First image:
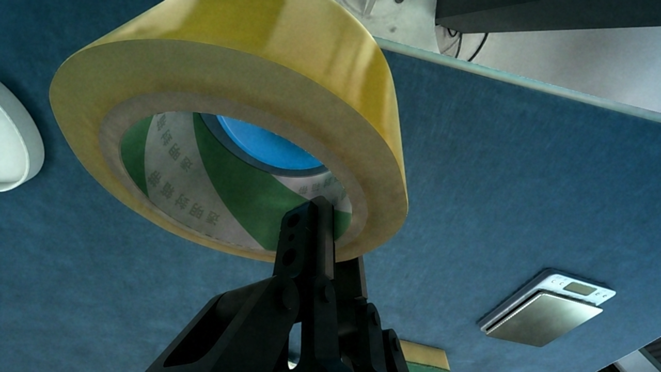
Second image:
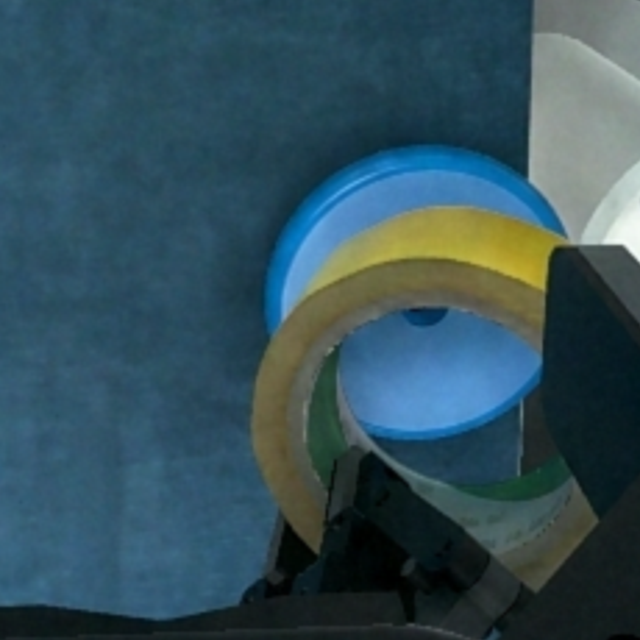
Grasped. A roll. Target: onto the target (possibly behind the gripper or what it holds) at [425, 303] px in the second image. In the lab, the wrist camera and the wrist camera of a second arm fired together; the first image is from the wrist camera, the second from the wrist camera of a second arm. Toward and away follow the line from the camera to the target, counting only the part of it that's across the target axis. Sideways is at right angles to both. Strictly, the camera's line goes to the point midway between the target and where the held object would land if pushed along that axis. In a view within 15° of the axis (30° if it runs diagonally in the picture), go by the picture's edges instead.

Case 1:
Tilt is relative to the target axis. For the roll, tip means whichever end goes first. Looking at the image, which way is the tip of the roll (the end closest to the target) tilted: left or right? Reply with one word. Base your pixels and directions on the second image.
right
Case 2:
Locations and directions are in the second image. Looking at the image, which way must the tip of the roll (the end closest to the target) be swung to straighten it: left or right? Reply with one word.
left
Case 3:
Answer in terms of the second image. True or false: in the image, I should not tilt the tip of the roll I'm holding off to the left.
False
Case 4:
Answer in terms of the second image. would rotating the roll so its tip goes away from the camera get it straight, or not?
no
